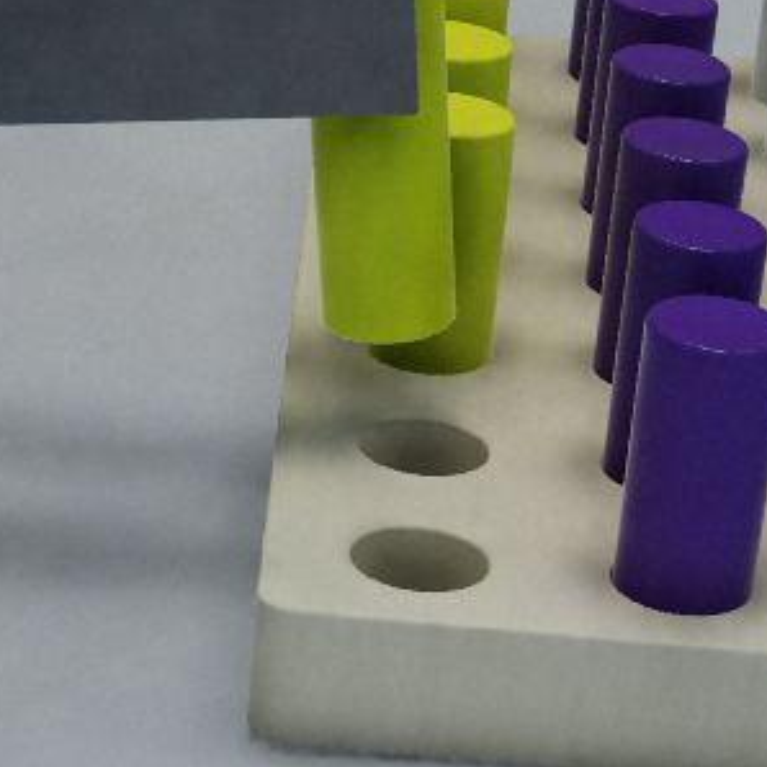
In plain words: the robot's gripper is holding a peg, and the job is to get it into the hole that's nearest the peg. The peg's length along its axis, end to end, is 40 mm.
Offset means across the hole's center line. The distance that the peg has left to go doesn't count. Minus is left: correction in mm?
5.0 mm
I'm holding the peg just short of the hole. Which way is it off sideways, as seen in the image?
Left.
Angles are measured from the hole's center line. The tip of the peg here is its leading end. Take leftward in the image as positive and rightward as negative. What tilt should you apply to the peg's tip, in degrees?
7°
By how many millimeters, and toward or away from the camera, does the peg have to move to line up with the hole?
5.9 mm toward the camera.
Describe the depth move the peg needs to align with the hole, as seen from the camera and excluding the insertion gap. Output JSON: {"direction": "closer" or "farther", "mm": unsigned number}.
{"direction": "closer", "mm": 5.9}
